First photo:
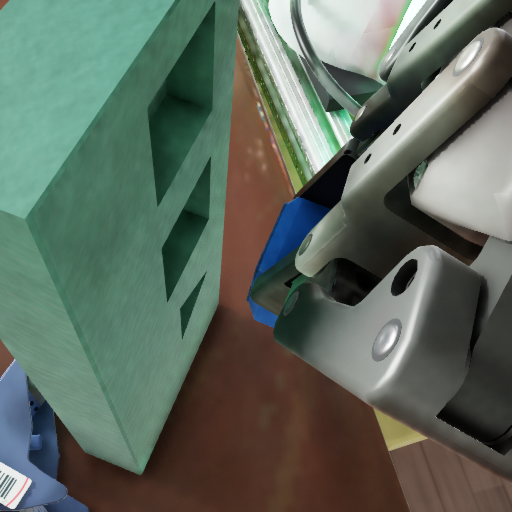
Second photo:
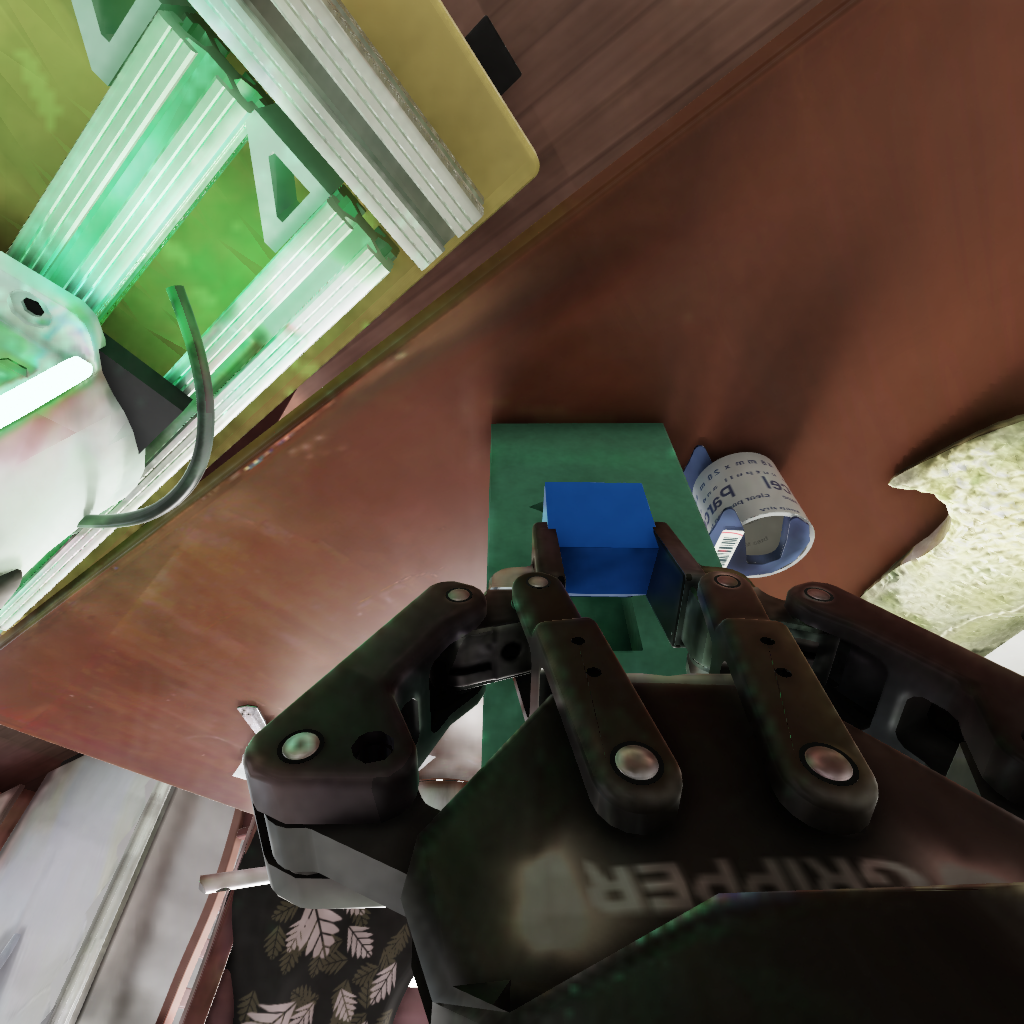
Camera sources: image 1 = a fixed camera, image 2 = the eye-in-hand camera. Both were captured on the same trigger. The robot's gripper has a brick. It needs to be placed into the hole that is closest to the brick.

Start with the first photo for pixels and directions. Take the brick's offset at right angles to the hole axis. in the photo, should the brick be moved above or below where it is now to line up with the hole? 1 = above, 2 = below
2

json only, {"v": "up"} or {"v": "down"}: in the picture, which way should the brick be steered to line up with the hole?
{"v": "down"}

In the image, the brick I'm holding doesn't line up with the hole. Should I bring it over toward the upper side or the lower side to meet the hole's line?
lower

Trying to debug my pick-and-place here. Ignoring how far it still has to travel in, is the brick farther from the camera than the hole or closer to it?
Closer

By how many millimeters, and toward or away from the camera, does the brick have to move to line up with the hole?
3 mm away from the camera.

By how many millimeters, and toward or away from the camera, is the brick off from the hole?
3 mm toward the camera.

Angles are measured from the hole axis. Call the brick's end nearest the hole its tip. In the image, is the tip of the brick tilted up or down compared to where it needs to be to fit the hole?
up

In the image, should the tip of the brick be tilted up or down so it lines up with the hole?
down

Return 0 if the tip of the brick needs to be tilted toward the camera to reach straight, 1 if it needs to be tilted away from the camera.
1

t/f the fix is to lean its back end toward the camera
true

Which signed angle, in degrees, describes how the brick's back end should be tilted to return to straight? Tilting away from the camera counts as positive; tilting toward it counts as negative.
-2°
